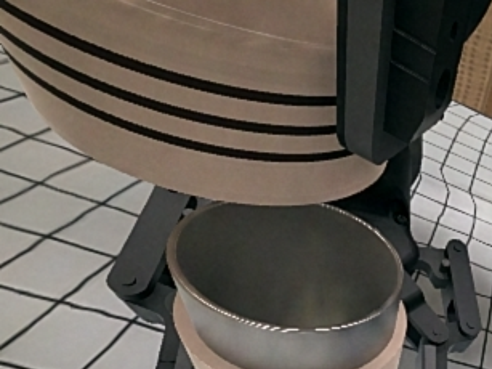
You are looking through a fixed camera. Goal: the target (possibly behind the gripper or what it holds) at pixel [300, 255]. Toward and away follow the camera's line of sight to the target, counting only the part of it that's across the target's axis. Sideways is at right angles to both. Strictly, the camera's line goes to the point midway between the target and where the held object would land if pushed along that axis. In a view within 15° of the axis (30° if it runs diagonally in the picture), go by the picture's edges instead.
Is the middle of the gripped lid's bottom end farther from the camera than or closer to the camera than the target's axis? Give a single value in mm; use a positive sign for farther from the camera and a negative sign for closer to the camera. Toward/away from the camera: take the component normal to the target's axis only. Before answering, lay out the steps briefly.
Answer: Leading end at (240, 113), target at (300, 255)
Gap along the axis ≈ 25.9 mm
Pushed straight on, it lands at (258, 217)
Its miss has a component of 35.3 px farther from the camera
Scale that way ≈ 2.38 px/mm
Offset = 35.3 / 2.38 = 14.8 mm
So: 14.8

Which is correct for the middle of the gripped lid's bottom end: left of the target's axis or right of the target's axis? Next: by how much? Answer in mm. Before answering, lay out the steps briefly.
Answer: Leading end at (240, 113), target at (300, 255)
Gap along the axis ≈ 25.9 mm
Pushed straight on, it lands at (258, 217)
Its miss has a component of 37.4 px left
Scale that way ≈ 4.29 px/mm
Offset = 37.4 / 4.29 = 8.7 mm
So: Left, 8.7 mm

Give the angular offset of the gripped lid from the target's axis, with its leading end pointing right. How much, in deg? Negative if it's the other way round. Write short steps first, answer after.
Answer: Leading end at (240, 113)
10 mm back along its center line: (229, 60)
If it were straight, that would be at (230, 59)
The difference has a component of 1.5 px left
At about 6.32 px/mm, that's 1.5 / 6.32 = 0.2 mm
Its rear end leans asin(0.2 / 10) = 1° that way, so its leading end points right
So: 1

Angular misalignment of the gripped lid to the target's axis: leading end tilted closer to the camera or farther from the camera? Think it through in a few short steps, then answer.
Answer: Leading end at (240, 113)
10 mm back along its center line: (229, 60)
If it were straight, that would be at (230, 59)
The difference has a component of 0.8 px closer to the camera
At about 2.16 px/mm, that's 0.8 / 2.16 = 0.4 mm
Its rear end leans asin(0.4 / 10) = 2° that way, so its leading end points farther from the camera
So: Farther

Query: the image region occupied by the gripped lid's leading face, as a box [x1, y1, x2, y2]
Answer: [29, 34, 387, 205]

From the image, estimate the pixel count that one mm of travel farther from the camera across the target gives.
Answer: 2.5
